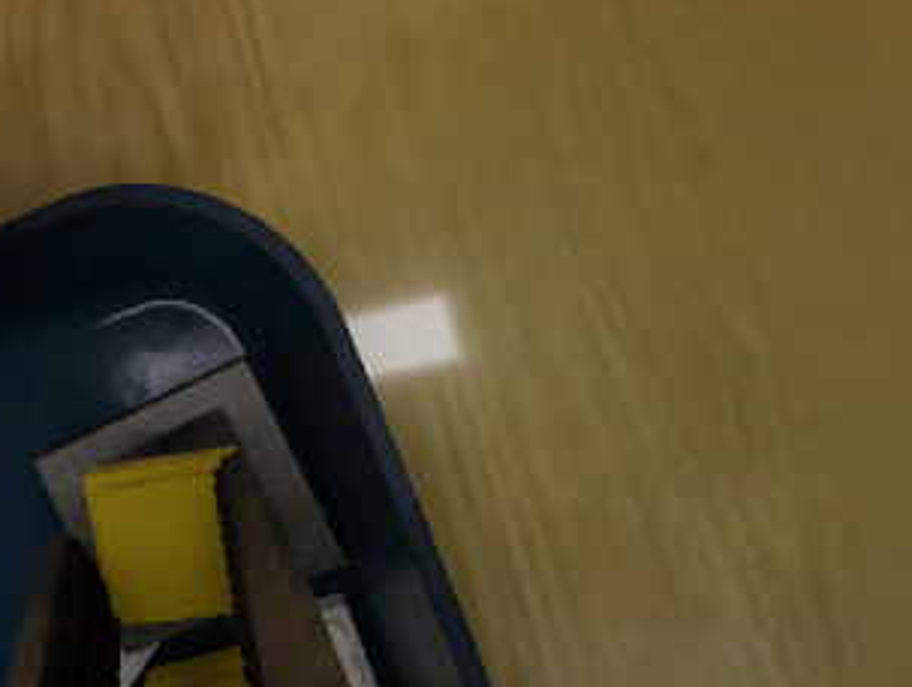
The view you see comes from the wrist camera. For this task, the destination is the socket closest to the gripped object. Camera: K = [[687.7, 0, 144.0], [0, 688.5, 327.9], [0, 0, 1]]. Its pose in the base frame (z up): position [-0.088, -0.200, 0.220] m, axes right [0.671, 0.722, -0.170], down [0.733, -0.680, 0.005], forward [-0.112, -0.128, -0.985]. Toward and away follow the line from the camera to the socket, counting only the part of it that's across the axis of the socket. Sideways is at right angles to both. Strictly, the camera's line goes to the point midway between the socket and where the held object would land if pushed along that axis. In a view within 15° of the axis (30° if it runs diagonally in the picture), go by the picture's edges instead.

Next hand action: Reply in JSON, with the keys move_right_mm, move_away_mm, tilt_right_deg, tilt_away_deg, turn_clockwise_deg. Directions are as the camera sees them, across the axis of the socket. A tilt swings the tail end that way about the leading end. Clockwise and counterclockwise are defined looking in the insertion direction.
{"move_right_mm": 0.2, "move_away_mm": 1.7, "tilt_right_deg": 0, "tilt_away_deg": -1, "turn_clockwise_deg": -16}
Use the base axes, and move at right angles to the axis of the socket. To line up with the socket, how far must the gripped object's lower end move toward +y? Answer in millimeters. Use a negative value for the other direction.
-1.5
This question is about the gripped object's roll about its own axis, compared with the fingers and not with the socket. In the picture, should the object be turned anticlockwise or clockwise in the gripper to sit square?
anticlockwise
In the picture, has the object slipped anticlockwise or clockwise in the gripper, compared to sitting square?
clockwise
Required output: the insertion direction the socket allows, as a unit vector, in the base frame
[0.00, 0.00, -1.00]
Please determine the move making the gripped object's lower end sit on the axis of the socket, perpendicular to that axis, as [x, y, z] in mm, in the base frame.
[0.9, -1.5, 0.0]
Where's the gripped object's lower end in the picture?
(176, 528)
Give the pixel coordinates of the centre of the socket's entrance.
(189, 499)
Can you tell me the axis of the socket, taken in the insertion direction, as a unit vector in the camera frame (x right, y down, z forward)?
[0.17, -0.01, 0.99]
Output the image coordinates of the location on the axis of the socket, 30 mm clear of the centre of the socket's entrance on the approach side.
(175, 534)
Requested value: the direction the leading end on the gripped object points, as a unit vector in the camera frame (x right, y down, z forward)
[0.18, -0.02, 0.98]
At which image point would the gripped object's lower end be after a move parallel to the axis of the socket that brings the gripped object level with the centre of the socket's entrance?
(191, 493)
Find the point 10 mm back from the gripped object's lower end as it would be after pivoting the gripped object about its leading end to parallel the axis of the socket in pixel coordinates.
(170, 542)
